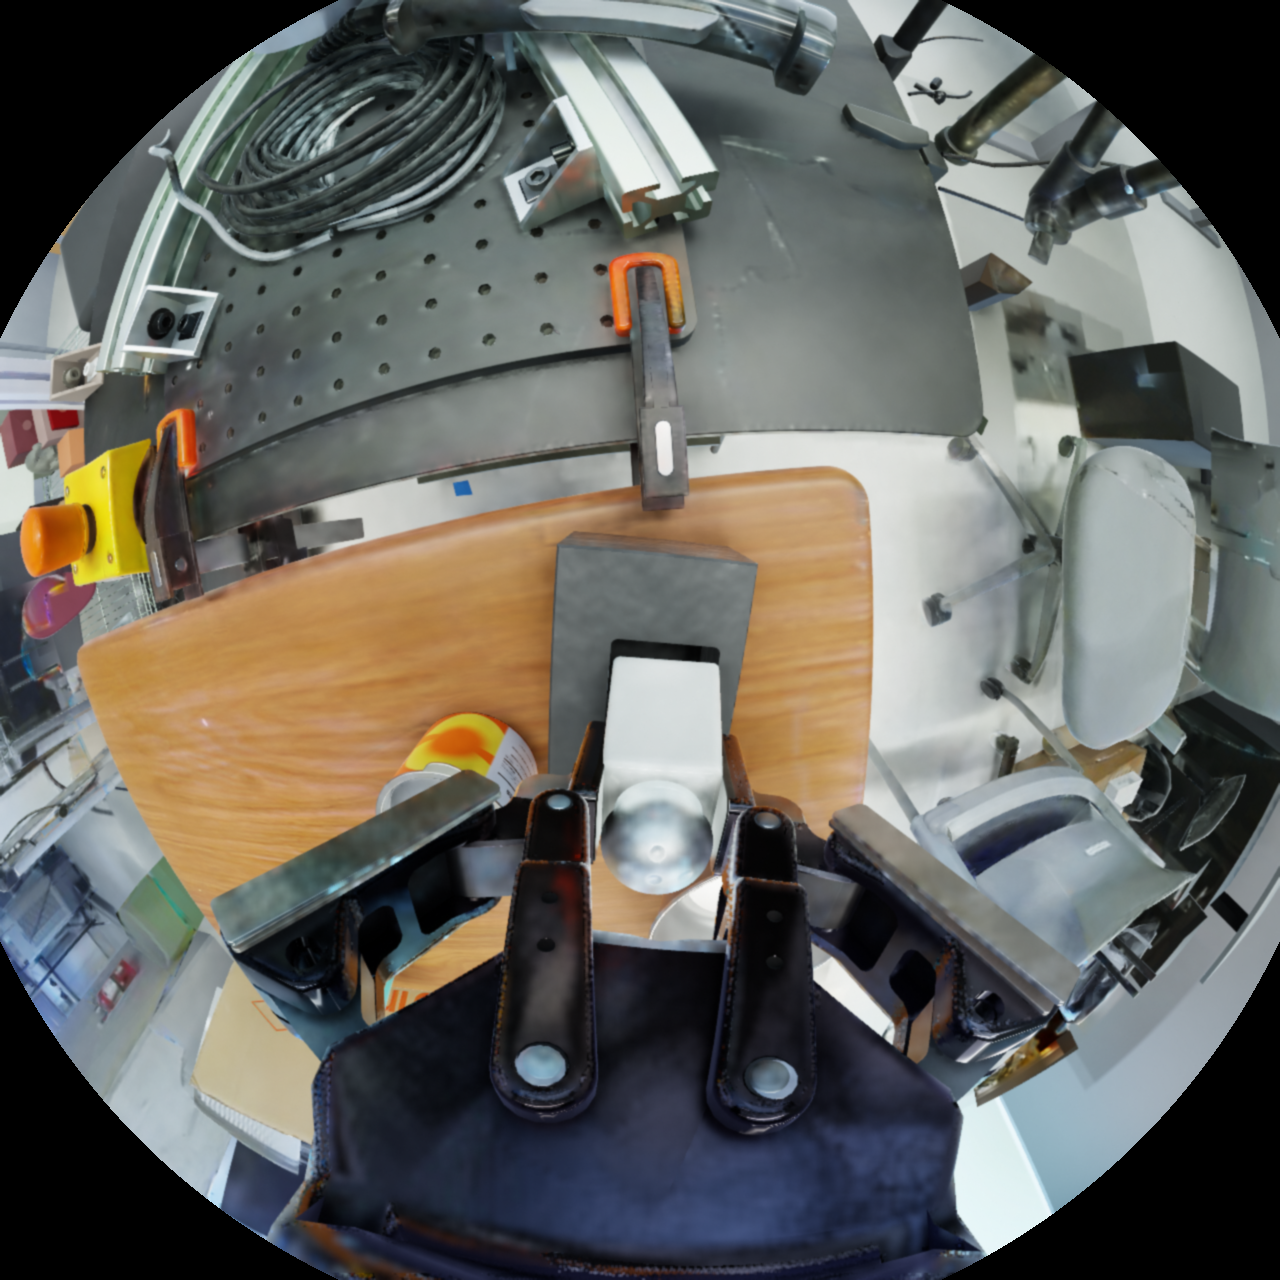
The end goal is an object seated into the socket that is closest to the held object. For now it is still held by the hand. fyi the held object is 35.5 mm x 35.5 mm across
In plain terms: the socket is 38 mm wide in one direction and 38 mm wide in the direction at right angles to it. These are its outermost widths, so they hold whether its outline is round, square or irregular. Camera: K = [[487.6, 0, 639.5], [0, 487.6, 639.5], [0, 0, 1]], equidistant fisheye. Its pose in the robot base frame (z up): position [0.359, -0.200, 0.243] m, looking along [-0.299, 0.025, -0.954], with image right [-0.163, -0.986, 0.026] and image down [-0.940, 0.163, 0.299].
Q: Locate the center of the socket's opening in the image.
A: (660, 694)

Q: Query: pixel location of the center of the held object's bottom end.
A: (663, 705)

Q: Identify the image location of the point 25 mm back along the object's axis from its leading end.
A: (661, 744)

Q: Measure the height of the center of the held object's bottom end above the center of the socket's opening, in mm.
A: 4

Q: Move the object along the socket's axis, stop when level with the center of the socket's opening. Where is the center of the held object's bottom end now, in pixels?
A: (662, 700)

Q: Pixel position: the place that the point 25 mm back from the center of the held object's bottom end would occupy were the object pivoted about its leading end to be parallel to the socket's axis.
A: (668, 740)

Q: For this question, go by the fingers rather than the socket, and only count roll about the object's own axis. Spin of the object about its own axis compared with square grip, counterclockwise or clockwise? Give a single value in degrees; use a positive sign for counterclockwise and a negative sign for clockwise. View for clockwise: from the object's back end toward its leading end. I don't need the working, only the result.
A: 2

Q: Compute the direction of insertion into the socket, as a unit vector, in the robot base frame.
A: [0.00, 0.00, -1.00]

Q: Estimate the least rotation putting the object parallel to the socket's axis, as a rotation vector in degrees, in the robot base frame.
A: [6, 3, 0]

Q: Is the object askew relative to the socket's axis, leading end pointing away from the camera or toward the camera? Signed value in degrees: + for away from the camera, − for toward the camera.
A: -3

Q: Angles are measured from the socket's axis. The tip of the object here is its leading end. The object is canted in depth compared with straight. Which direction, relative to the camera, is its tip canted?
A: Toward the camera

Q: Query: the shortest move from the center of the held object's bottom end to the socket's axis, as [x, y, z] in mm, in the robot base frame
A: [2.6, 0.2, 0.0]

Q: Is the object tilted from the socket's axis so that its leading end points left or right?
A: right

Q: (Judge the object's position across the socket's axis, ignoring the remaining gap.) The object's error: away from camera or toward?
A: Away from the camera.

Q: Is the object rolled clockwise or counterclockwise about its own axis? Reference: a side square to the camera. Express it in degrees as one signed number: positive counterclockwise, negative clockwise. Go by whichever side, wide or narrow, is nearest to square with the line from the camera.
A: -2

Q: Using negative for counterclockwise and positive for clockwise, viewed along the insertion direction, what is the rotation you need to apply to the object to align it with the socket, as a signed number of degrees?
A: +3°

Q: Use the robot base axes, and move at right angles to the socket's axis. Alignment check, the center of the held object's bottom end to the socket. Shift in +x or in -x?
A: +x

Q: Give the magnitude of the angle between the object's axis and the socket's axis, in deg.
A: 6
